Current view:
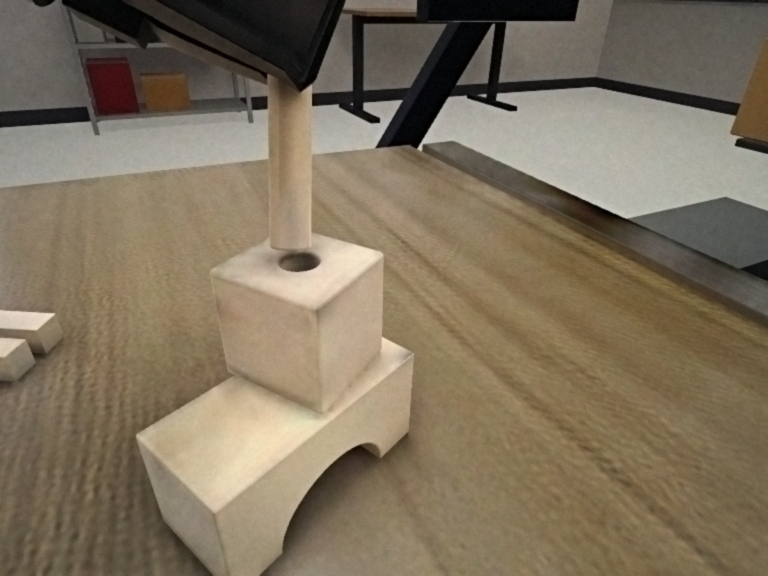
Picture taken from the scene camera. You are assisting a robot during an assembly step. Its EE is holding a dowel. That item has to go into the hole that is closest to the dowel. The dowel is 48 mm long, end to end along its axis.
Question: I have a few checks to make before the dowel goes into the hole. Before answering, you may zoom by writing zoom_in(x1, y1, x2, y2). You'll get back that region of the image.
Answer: zoom_in(160, 80, 370, 290)
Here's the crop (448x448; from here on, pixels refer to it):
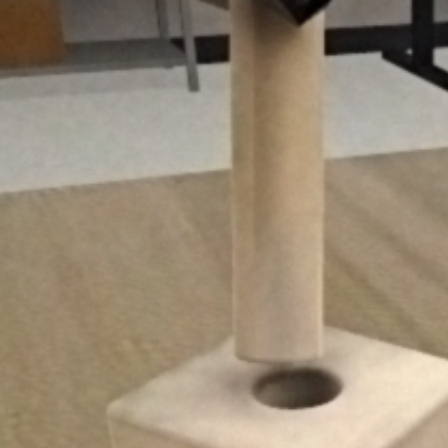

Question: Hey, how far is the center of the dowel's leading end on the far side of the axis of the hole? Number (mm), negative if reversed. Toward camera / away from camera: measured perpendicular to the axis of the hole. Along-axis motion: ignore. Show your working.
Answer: Bottom at (278, 358), hole at (297, 386)
Gap along the axis ≈ 3.2 mm
Pushed straight in, it lands at (280, 385)
Its miss has a component of 2.0 px away from the camera
Scale that way ≈ 4.26 px/mm
Offset = 2.0 / 4.26 = 0.5 mm
=> 0.5

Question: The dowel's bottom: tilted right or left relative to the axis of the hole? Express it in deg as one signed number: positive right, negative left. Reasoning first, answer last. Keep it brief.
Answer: Bottom at (278, 358)
30 mm back along its center line: (277, 63)
If it were straight, that would be at (254, 66)
The difference has a component of 23.1 px right
At about 10.52 px/mm, that's 23.1 / 10.52 = 2.2 mm
Its top leans asin(2.2 / 30) = 4° that way, so its bottom points left
=> -4

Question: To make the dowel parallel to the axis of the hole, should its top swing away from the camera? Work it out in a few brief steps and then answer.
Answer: If it were straight, the dowel would be seen about 64° from end-on
It's seen about 82° from end-on
Its top leans 82 - 64 = 18° away from the camera, so its bottom points toward the camera
=> no

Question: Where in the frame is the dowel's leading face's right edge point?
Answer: (322, 358)

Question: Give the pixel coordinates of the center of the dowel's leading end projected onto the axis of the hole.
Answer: (295, 359)

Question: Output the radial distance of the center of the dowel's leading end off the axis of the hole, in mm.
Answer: 1.8 mm
